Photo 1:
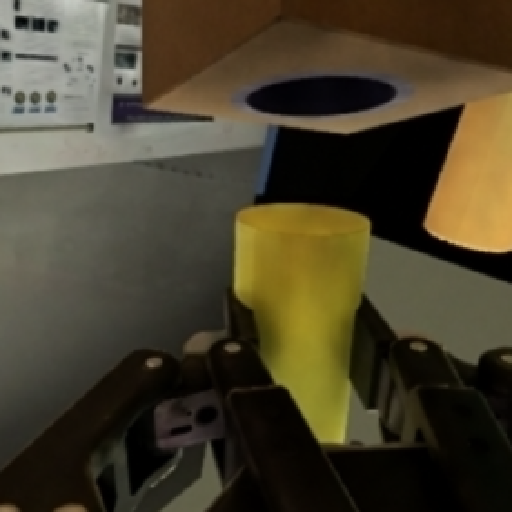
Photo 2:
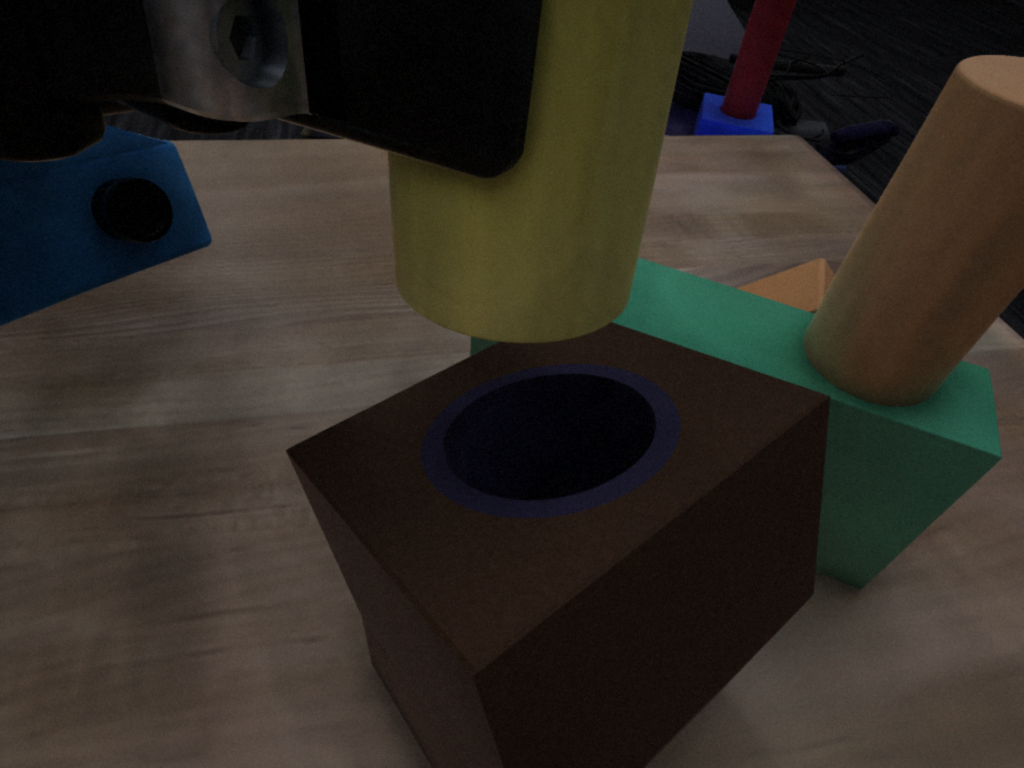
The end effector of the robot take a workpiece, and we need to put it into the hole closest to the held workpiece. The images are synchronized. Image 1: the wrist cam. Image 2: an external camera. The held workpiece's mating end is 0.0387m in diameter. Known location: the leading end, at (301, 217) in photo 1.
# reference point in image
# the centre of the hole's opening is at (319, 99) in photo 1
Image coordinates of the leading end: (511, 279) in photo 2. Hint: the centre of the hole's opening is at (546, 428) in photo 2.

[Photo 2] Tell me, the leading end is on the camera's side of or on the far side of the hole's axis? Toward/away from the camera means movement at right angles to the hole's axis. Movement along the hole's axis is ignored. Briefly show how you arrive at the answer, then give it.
Photo 2: leading end at (511, 279), hole at (546, 428)
Photo 1: leading end at (301, 217), hole at (319, 99)
Let g be the gap along the axis, d the offset away from photo 2's camera, and s the offset to the right in photo 2
s ≈ -1.0 mm
In photo 2 it looks 24.9 mm out along the axis: 0.82 g + 0.57 d = 24.9
In photo 1 it looks -3.8 mm across the axis (right is positive): 0.95 d + 0.32 s = -3.8
Solving: g = 32.9 mm, d = -3.7 mm
Answer: Camera's side

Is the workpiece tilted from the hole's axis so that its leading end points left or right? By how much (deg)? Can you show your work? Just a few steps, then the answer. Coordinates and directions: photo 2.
Leading end at (511, 279)
10 mm back along its center line: (515, 221)
If it were straight, that would be at (500, 219)
The difference has a component of 14.9 px right
At about 6.46 px/mm, that's 14.9 / 6.46 = 2.3 mm
Its rear end leans asin(2.3 / 10) = 13° that way, so its leading end points left
Answer: Left, 13°

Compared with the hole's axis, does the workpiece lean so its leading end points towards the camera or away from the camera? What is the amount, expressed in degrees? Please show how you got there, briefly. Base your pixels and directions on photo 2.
If it were straight, the workpiece would be seen about 69° from end-on
It's seen about 62° from end-on
Its rear end leans 69 - 62 = 7° towards the camera, so its leading end points away from the camera
Answer: Away, 7°

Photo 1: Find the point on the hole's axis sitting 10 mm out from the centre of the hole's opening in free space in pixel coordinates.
(317, 135)

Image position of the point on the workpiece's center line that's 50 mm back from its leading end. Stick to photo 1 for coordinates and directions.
(289, 369)

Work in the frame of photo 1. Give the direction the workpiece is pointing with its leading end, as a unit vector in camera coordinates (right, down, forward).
[0.01, -0.94, -0.35]

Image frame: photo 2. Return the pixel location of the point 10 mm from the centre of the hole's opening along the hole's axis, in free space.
(538, 384)

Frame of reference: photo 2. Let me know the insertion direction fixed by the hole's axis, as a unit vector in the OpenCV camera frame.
[0.18, 0.85, 0.50]

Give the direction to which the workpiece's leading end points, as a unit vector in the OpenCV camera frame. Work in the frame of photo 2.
[-0.06, 0.79, 0.61]

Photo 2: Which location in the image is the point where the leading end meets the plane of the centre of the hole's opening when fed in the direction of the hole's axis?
(543, 439)

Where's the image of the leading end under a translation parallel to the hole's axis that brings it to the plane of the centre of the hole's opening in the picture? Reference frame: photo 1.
(305, 100)

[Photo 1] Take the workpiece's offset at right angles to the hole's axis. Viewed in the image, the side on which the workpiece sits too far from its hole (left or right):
Left

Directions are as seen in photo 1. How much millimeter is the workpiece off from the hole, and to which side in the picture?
3.8 mm to the left
